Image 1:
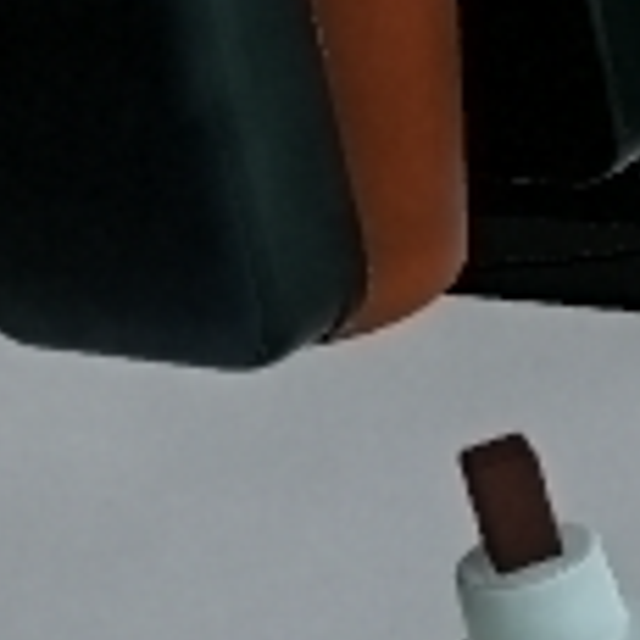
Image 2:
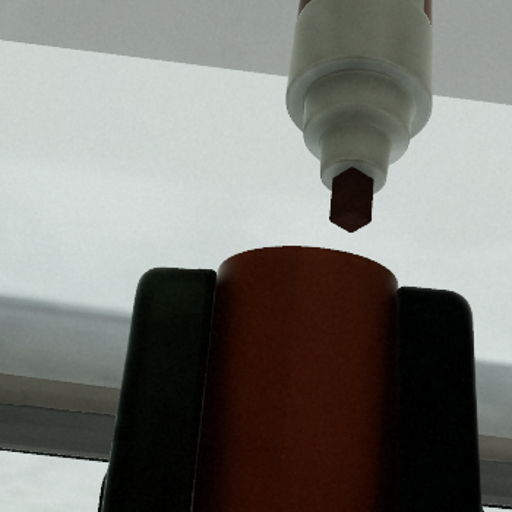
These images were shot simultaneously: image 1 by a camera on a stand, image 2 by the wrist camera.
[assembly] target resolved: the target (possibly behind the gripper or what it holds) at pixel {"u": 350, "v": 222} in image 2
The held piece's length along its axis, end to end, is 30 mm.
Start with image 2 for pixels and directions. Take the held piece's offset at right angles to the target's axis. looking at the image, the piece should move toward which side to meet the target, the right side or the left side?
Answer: the right side
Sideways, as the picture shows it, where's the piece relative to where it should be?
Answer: Too far left
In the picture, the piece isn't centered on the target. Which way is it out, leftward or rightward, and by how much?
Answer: Leftward, 4 mm
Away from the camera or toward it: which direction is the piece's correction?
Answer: Away from the camera.
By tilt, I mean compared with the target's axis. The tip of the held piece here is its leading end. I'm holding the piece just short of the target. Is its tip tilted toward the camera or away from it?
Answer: Toward the camera.
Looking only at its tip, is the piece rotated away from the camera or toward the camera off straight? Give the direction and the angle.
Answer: Toward the camera, 13°
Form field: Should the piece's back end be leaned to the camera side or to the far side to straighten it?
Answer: The back end should be leaned 13° to the camera side.
